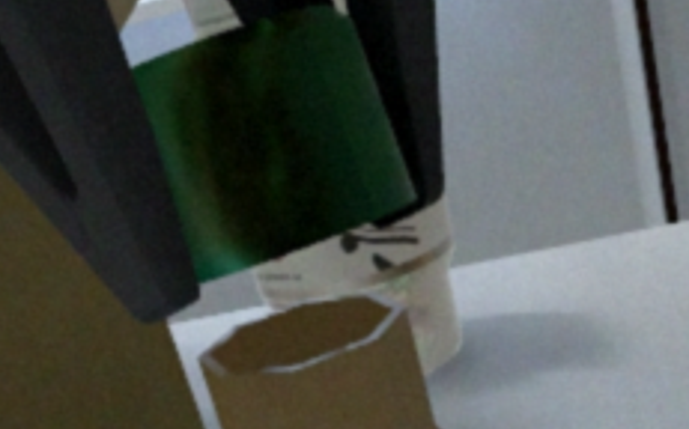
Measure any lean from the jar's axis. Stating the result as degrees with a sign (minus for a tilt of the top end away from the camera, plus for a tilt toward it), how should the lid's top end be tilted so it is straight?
+9°

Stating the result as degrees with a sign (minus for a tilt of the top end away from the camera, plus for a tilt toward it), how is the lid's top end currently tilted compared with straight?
-9°

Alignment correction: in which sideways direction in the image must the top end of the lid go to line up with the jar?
Right

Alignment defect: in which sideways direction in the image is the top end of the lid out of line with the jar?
Left

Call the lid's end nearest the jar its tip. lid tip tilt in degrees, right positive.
4

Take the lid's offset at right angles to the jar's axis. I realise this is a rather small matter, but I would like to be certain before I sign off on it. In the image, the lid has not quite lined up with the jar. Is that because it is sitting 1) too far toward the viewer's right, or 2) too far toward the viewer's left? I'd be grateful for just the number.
1

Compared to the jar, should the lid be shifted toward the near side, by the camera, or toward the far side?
Toward the far side, 3.2 mm.
